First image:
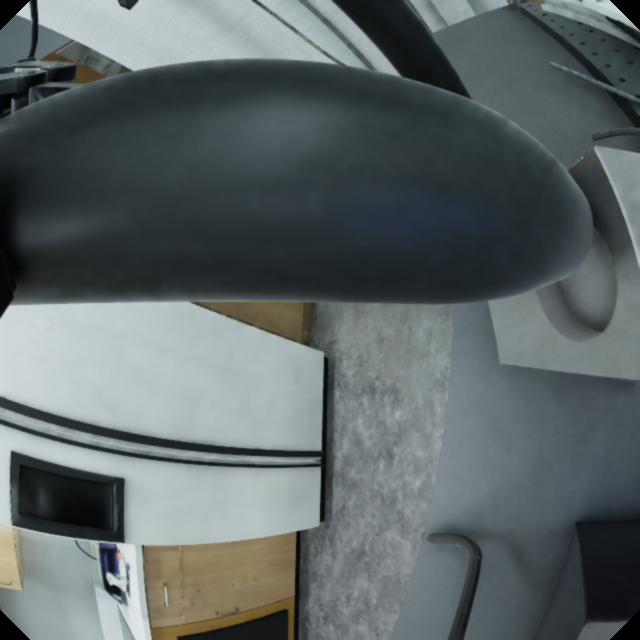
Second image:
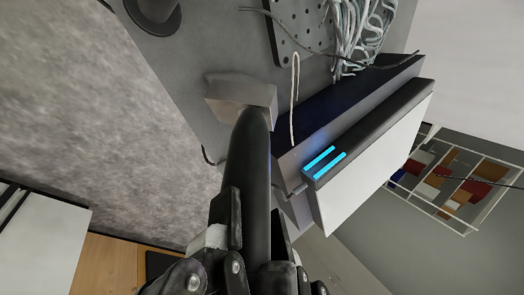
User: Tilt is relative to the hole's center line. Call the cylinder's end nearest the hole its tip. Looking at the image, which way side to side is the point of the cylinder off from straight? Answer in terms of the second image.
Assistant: Left
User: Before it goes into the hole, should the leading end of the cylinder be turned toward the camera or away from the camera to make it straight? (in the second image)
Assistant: toward
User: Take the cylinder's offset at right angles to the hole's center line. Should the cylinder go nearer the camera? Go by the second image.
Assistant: No
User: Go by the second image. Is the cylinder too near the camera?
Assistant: Yes
